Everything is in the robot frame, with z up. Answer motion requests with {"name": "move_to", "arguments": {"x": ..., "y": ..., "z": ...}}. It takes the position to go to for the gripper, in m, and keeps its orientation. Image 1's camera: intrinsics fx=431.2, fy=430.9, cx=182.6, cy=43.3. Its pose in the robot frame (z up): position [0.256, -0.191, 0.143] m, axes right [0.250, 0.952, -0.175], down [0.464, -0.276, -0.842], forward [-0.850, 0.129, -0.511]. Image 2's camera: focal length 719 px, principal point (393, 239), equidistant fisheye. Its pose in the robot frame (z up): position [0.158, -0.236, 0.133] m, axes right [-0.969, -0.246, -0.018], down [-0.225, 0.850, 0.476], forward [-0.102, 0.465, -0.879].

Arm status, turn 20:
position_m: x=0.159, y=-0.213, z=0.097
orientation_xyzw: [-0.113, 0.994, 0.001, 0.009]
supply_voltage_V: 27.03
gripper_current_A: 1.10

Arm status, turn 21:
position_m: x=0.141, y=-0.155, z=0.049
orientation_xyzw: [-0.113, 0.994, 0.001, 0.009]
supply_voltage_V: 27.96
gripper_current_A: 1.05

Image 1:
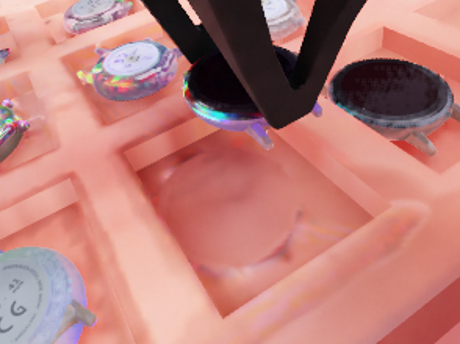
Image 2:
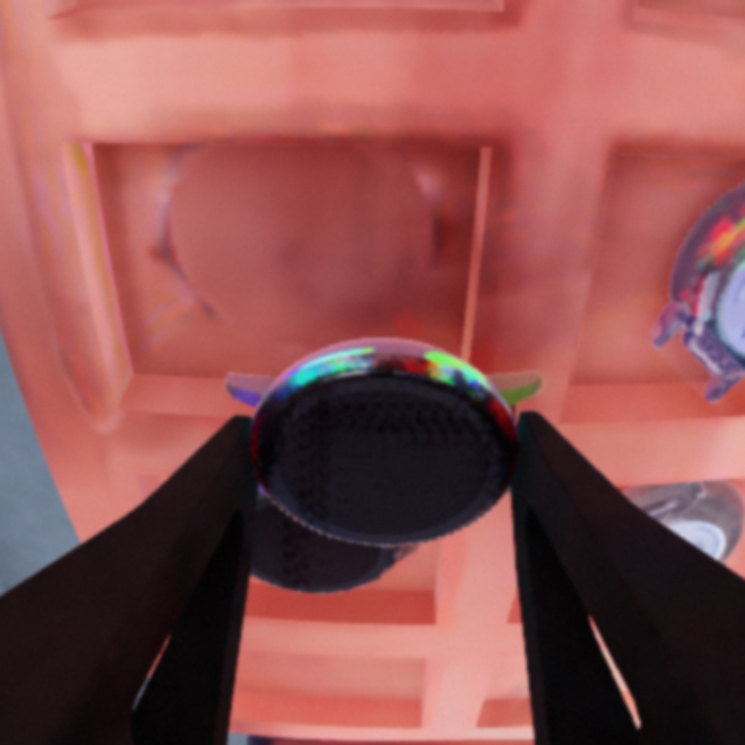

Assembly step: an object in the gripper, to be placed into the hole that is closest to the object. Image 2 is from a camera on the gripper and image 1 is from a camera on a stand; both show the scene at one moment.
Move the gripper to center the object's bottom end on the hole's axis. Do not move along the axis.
{"name": "move_to", "arguments": {"x": 0.164, "y": -0.167, "z": 0.049}}

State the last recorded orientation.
[-0.113, 0.994, 0.001, 0.009]

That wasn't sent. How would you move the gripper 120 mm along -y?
{"name": "move_to", "arguments": {"x": 0.141, "y": -0.275, "z": 0.049}}
